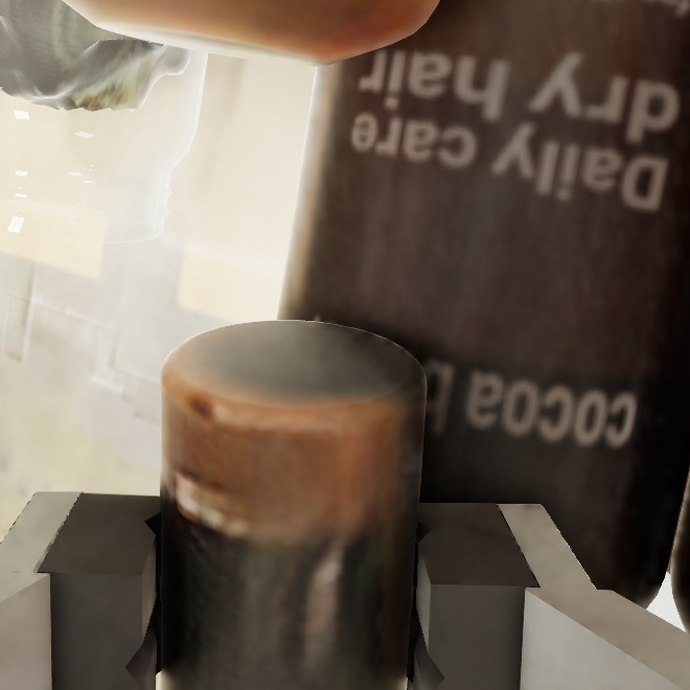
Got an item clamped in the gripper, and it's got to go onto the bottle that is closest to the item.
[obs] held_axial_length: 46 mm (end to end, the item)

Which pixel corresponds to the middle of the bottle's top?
(214, 46)
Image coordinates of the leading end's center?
(293, 357)
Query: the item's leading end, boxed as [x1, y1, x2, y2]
[160, 316, 427, 416]
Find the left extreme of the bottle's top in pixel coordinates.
(80, 25)
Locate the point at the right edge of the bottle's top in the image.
(348, 68)
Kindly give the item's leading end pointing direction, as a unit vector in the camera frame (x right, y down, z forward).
[0.03, -0.99, -0.15]
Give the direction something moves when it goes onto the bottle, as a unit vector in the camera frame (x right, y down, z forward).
[0.15, -0.98, -0.09]
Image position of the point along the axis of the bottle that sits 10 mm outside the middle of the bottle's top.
(200, 145)
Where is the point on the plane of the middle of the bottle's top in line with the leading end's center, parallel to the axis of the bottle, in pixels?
(340, 66)
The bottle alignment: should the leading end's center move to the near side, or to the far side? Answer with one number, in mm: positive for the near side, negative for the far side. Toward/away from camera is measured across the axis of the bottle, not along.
-0.9
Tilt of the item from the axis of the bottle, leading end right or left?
Left
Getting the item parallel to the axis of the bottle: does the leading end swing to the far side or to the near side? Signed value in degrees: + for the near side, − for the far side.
-3
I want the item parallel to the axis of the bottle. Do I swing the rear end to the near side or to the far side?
Near side
